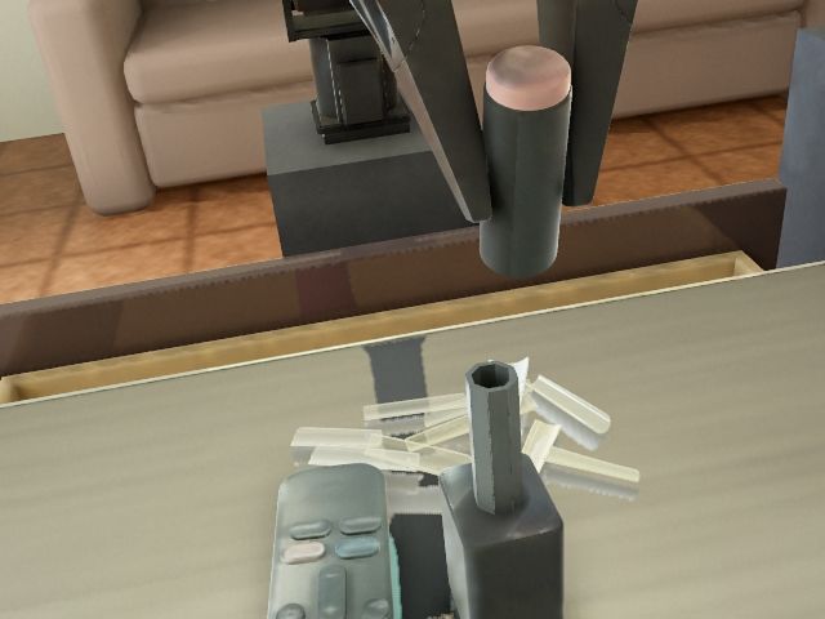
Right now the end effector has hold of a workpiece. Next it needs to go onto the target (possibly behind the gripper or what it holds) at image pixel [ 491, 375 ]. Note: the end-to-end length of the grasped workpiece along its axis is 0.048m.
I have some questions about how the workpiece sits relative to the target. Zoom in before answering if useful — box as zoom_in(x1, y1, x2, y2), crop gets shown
zoom_in(250, 0, 690, 440)
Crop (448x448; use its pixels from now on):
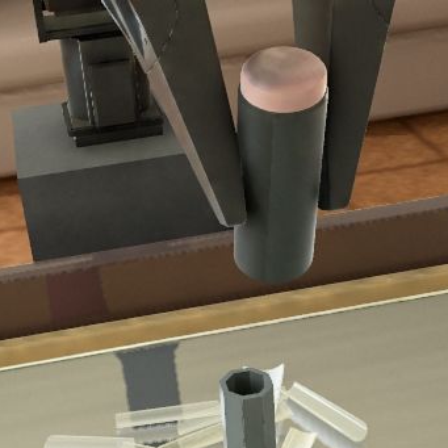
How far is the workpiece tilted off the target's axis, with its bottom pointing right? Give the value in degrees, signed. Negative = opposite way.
-3
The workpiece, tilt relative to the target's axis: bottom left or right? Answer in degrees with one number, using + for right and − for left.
-3
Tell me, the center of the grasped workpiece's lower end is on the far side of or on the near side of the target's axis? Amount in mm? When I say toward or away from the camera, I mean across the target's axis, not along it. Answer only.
1 mm to the far side
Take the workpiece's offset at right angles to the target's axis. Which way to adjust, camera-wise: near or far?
Near.
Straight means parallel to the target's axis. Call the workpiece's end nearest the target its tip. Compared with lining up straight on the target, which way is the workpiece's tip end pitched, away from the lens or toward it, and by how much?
Away from the lens, 18°
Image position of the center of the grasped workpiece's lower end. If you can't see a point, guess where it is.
(273, 254)
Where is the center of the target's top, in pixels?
(246, 383)
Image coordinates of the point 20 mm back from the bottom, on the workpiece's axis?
(277, 184)
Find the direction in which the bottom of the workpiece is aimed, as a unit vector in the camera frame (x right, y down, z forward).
[0.05, 0.65, 0.76]
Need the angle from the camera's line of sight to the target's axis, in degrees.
54
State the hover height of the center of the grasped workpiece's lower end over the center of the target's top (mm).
33
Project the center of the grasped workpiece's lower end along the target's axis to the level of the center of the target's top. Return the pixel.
(277, 378)
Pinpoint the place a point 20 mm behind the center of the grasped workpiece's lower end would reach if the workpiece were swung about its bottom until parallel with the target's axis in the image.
(270, 168)
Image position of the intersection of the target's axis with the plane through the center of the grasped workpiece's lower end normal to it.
(239, 259)
